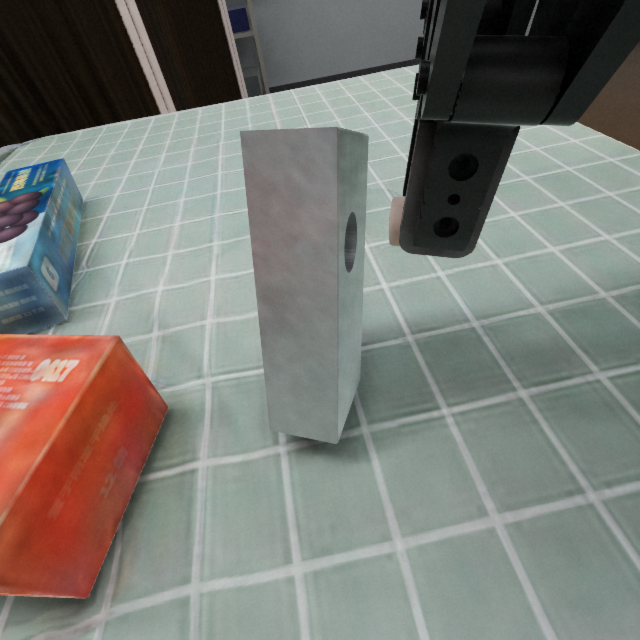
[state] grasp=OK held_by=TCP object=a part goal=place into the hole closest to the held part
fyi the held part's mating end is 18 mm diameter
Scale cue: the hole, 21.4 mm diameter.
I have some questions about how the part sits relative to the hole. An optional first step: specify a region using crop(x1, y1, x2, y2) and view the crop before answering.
crop(270, 90, 480, 300)
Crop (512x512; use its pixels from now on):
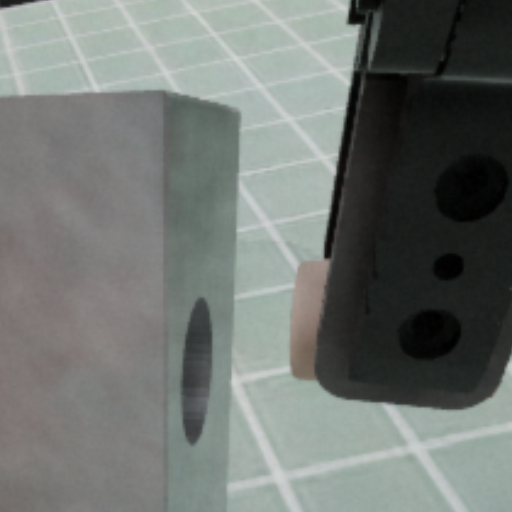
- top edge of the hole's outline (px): (202, 297)
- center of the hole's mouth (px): (197, 372)
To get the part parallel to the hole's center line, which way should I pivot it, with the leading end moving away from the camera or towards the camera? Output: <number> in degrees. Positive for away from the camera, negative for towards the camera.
0
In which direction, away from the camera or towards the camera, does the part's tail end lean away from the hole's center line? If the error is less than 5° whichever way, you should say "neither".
neither
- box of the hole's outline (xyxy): [181, 297, 212, 445]
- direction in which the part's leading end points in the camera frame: [-0.96, -0.09, 0.28]
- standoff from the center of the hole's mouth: 13.9 mm
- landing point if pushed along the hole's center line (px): (199, 318)
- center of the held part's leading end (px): (296, 321)
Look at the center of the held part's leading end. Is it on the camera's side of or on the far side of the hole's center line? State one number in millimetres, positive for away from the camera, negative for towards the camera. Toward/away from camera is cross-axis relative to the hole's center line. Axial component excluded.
-1.1
